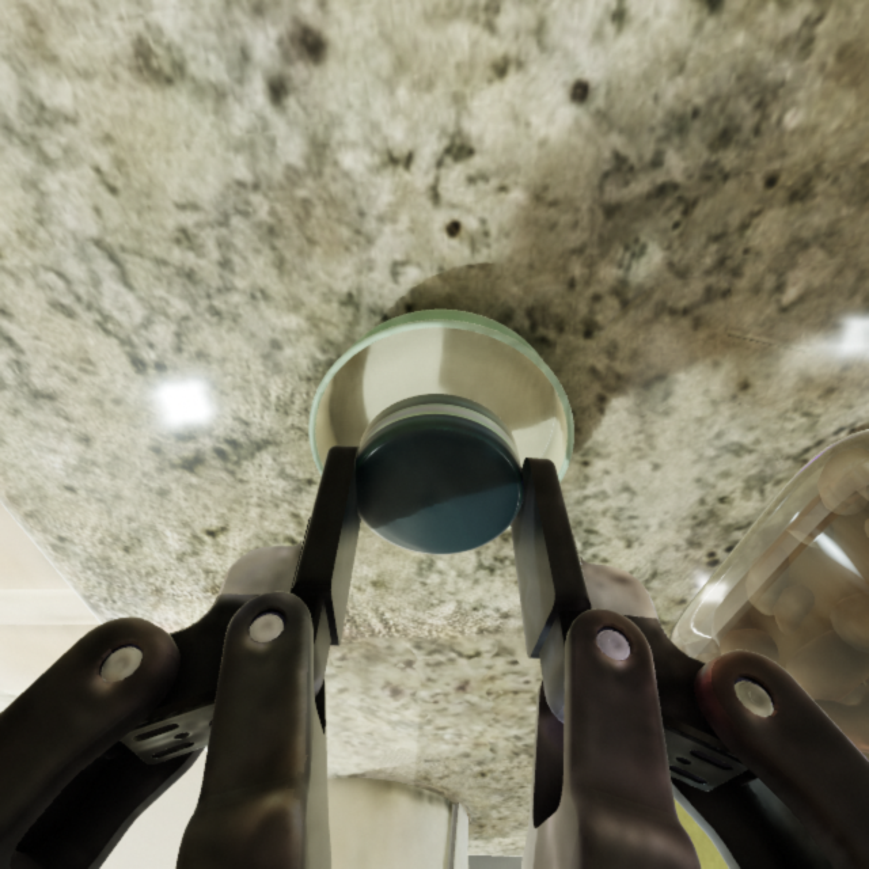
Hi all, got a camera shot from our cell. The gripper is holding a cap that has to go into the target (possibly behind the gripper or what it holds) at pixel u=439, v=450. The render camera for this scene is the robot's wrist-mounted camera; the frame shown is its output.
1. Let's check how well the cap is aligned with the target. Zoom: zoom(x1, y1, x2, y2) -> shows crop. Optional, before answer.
zoom(250, 160, 690, 600)
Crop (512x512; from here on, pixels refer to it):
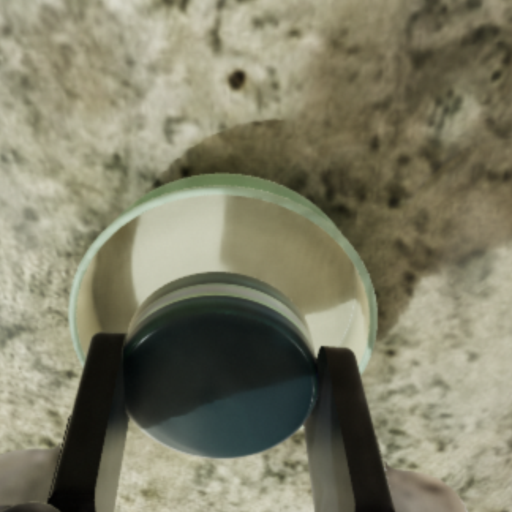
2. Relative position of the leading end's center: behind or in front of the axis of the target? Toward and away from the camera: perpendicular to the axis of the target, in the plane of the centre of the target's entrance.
in front
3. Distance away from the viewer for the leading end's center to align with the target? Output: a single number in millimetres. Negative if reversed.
4
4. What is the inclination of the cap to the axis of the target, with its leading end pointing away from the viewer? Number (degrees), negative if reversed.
-1
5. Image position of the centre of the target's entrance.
(221, 337)
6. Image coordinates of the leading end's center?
(219, 351)
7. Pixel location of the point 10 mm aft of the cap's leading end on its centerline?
(217, 382)
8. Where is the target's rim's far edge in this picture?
(214, 441)
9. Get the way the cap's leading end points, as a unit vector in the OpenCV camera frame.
[0.04, -0.56, 0.83]
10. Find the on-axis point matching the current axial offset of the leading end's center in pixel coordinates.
(219, 364)
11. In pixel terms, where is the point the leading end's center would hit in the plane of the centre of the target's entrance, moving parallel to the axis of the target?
(220, 325)
